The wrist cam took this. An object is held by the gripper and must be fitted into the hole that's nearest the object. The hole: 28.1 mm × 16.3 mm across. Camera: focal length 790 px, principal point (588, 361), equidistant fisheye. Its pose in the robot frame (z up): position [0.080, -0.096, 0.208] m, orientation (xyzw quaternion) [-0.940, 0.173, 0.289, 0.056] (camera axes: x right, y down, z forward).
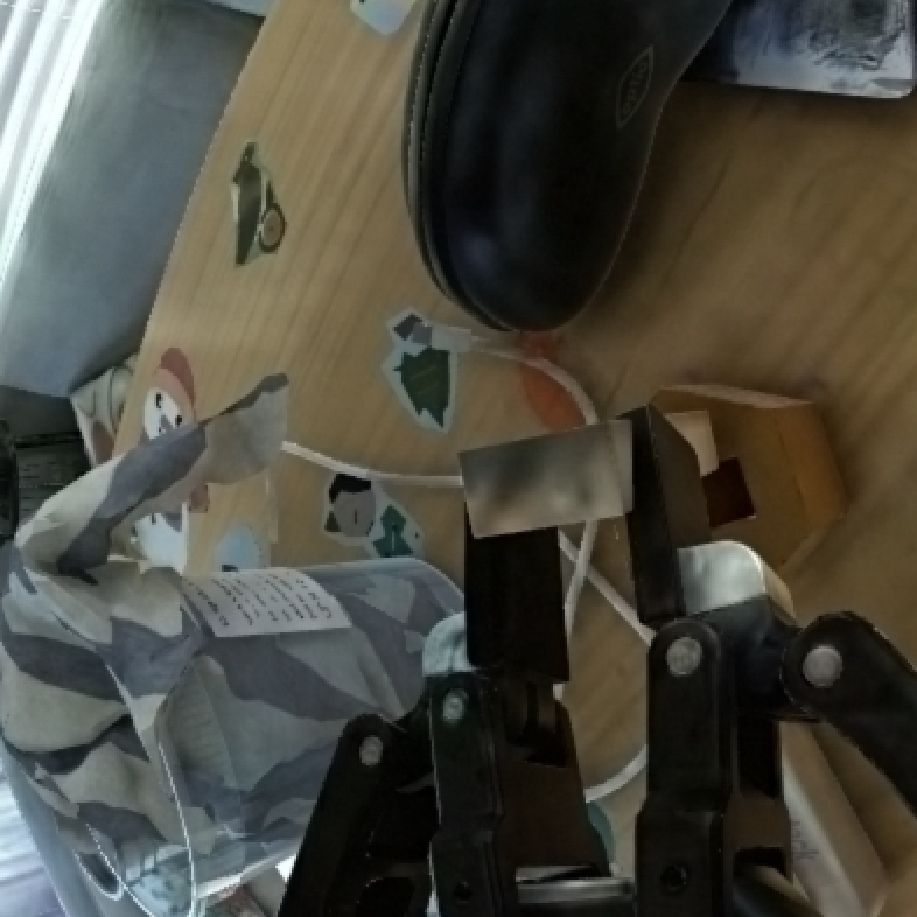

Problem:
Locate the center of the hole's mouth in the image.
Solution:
(697, 501)
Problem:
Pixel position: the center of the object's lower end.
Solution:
(662, 449)
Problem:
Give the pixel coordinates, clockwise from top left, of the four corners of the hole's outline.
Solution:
(642, 486), (736, 453), (757, 517), (660, 546)
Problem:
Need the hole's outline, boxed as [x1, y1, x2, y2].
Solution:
[642, 453, 757, 546]
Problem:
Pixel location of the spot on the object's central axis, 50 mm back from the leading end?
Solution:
(592, 468)
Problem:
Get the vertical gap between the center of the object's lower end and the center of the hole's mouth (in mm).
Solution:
6.5 mm
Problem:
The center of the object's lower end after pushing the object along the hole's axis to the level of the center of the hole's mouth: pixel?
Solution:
(675, 446)
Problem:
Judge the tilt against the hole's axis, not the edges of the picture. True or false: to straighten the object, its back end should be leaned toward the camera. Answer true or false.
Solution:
false
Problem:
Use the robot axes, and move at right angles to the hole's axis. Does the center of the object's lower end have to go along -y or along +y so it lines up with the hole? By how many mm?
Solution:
-y, 14.9 mm
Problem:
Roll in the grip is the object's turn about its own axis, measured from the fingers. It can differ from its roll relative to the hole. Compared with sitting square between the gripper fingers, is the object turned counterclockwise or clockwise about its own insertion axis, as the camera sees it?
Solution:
Clockwise
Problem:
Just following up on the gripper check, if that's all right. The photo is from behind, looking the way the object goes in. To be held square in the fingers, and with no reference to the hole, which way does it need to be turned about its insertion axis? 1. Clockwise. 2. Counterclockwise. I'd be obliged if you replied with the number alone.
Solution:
2
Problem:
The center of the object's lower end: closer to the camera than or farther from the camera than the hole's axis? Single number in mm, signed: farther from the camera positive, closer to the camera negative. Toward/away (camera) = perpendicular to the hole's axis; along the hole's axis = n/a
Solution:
+2.4
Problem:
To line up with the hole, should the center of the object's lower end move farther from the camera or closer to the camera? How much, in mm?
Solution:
closer, 2.4 mm
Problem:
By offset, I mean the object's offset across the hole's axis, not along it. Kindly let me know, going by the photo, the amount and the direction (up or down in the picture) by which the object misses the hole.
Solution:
Up, 14.7 mm
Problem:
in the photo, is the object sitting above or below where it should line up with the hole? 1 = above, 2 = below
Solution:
1
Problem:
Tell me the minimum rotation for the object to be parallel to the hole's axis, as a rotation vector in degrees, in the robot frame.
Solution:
[-3, -14, 0]
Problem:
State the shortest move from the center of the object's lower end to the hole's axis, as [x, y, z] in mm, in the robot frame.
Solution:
[1.3, -14.9, 0.0]
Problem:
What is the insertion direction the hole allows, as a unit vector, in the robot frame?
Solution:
[0.00, 0.00, -1.00]
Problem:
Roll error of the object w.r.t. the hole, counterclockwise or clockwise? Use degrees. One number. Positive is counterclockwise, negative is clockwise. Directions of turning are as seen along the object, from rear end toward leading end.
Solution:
-8
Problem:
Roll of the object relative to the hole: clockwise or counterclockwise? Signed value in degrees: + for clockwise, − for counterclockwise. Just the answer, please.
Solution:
+8
